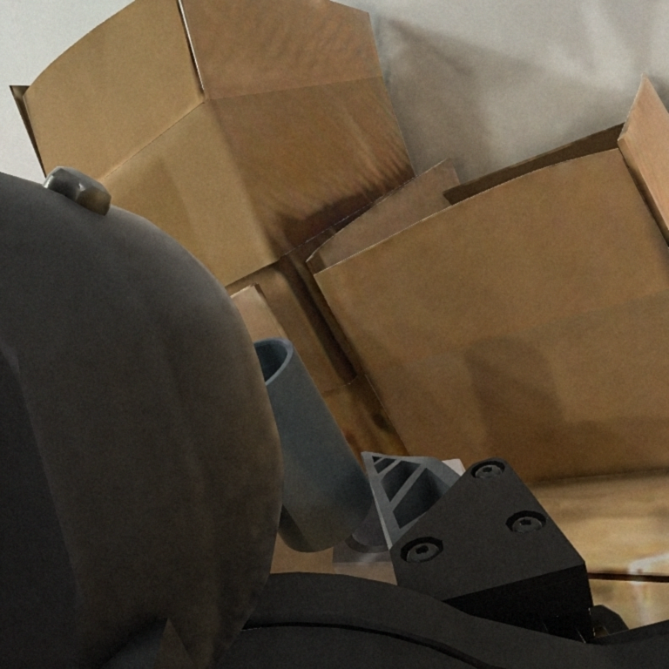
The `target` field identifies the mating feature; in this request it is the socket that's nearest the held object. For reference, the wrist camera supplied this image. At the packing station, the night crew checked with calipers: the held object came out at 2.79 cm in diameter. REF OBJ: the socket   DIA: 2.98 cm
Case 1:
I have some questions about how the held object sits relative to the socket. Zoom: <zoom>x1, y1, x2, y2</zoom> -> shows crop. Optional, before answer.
<zoom>110, 279, 500, 669</zoom>
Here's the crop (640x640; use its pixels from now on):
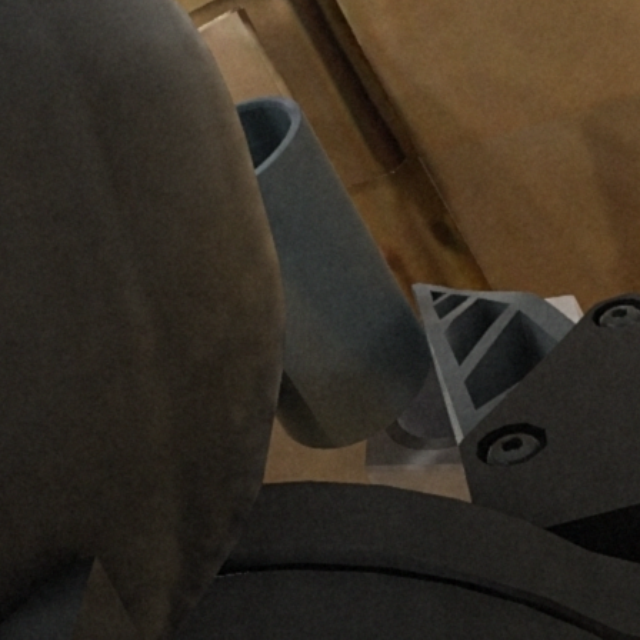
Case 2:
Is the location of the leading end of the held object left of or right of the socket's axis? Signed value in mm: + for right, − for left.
-18
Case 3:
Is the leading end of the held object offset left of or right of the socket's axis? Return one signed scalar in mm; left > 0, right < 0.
18
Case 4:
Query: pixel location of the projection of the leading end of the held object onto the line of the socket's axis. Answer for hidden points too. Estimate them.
(442, 320)
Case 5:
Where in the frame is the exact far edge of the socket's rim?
(449, 342)
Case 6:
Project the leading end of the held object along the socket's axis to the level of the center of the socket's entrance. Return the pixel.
(386, 433)
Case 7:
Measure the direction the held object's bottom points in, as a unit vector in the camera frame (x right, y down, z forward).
[0.41, 0.81, 0.42]
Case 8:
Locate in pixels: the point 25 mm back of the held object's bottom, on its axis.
(286, 269)
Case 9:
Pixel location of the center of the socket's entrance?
(473, 375)
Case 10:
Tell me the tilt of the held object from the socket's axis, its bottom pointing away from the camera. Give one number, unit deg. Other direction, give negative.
14
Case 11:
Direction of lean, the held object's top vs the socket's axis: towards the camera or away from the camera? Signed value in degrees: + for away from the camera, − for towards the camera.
-14
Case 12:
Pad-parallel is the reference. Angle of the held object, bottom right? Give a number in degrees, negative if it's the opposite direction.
9
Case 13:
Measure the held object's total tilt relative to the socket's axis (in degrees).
14 degrees
